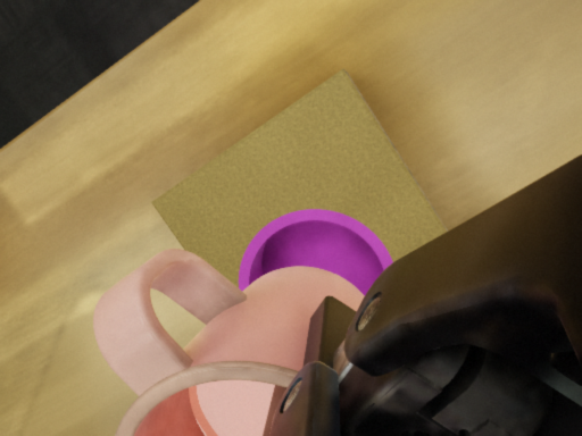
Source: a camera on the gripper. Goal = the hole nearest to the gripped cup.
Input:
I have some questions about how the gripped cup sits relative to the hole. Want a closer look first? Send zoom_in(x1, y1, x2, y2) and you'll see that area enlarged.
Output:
zoom_in(210, 136, 510, 436)
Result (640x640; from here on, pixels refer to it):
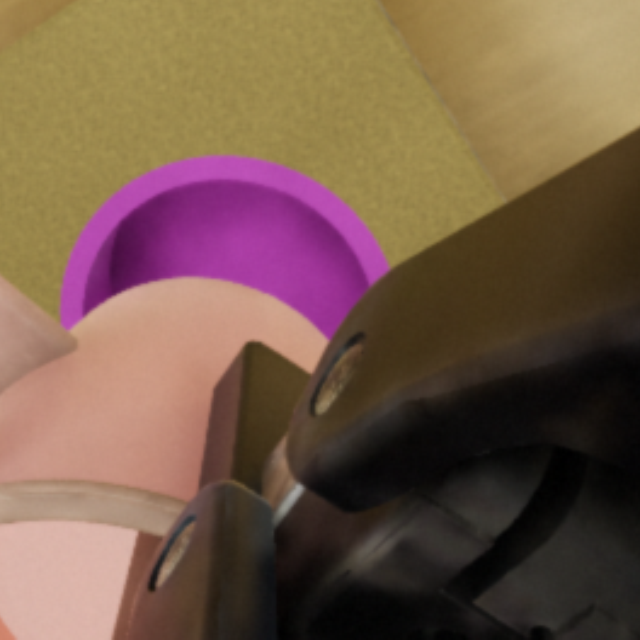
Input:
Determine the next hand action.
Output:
Swing the gripped cup's tail end 6° towards the camera, pivoting on its leading end. Move the gripped cup 5.6 mm away from the camera. Then push it straight in.
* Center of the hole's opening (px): (226, 322)
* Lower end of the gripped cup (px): (203, 419)
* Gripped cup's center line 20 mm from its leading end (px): (181, 496)
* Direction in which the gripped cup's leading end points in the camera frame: [0.18, -0.31, 0.93]
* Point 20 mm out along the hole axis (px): (214, 360)
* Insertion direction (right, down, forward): [0.15, -0.22, 0.96]
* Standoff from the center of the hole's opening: 55.5 mm
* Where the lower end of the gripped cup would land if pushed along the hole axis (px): (238, 298)
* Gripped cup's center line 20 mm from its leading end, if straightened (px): (185, 484)
